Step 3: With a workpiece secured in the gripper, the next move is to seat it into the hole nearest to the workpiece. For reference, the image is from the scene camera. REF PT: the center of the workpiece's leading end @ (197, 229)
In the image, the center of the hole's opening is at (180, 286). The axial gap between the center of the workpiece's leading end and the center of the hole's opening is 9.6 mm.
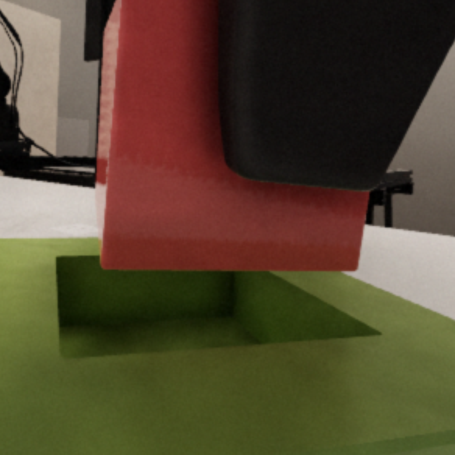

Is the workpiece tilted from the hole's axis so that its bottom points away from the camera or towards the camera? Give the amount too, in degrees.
Away, 7°
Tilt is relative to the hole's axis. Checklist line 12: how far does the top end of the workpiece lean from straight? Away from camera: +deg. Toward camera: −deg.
-7°
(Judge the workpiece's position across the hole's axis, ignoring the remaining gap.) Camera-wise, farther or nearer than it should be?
Farther
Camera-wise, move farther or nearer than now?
Nearer
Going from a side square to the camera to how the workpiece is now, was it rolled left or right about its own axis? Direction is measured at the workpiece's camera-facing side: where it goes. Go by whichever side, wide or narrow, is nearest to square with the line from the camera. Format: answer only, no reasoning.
Right
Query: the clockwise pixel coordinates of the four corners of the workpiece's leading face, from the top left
(91, 200), (250, 205), (359, 273), (101, 272)
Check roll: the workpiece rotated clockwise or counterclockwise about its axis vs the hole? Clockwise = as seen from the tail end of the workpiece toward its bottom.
Clockwise
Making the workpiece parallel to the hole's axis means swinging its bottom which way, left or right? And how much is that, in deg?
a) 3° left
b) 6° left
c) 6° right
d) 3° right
d
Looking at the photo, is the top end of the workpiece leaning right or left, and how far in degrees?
Right, 3°
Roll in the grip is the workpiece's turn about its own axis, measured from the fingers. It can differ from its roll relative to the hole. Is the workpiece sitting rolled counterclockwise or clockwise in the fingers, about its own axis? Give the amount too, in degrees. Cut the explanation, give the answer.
Clockwise, 3°
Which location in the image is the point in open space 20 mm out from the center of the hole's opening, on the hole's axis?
(184, 178)
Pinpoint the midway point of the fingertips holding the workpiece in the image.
(216, 158)
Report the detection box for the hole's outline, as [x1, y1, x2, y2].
[52, 252, 384, 360]
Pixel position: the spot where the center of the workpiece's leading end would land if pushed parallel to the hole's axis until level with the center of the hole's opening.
(195, 277)
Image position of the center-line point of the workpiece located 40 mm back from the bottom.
(216, 21)
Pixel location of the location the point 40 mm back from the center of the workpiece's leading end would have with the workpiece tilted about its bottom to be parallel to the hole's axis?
(205, 27)
